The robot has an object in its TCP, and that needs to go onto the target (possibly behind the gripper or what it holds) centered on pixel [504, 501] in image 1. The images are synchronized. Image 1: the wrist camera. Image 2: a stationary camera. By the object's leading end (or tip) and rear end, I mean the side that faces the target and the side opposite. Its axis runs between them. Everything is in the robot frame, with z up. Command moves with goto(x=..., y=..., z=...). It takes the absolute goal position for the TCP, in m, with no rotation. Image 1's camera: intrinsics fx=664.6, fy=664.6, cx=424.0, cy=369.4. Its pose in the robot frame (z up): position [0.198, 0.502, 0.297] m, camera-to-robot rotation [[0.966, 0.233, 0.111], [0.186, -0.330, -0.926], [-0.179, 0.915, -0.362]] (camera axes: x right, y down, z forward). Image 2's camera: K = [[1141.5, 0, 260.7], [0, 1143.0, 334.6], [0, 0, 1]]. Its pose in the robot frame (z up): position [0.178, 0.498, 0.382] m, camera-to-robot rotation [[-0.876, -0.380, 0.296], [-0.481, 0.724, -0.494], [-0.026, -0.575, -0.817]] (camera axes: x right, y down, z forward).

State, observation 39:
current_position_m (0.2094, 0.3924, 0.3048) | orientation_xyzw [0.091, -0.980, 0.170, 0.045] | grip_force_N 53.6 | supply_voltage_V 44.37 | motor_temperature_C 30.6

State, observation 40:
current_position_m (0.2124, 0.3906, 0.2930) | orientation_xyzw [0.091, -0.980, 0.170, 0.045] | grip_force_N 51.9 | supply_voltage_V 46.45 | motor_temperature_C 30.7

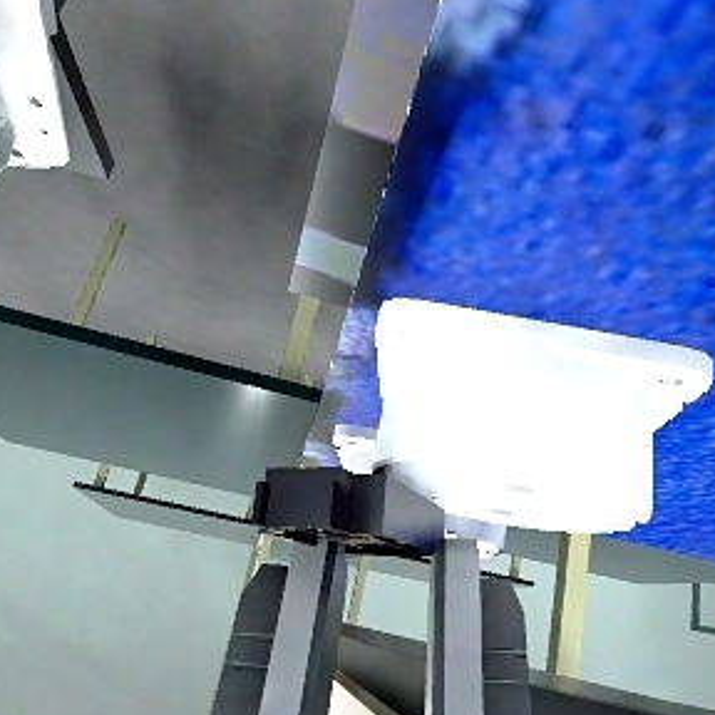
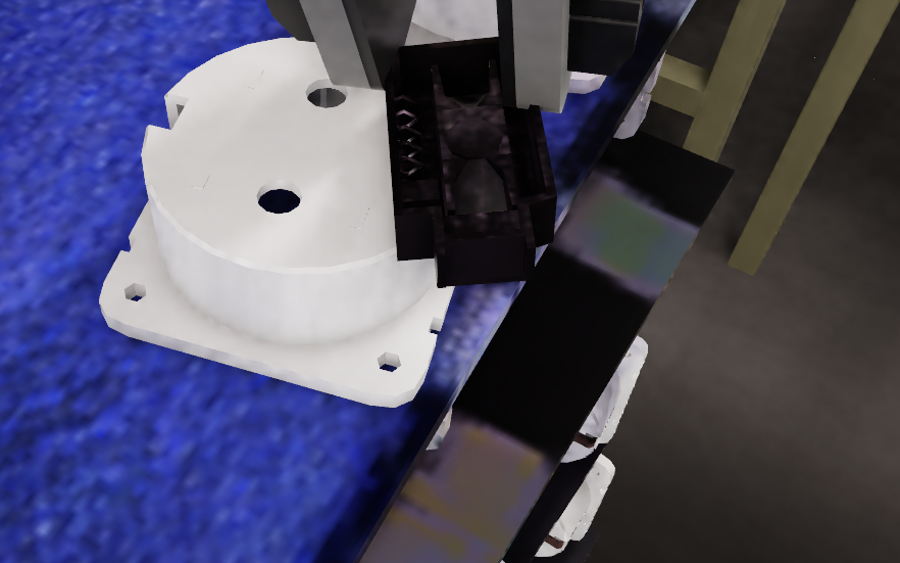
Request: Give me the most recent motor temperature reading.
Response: 30.7 C
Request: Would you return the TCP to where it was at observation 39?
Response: goto(x=0.2094, y=0.3924, z=0.3048)
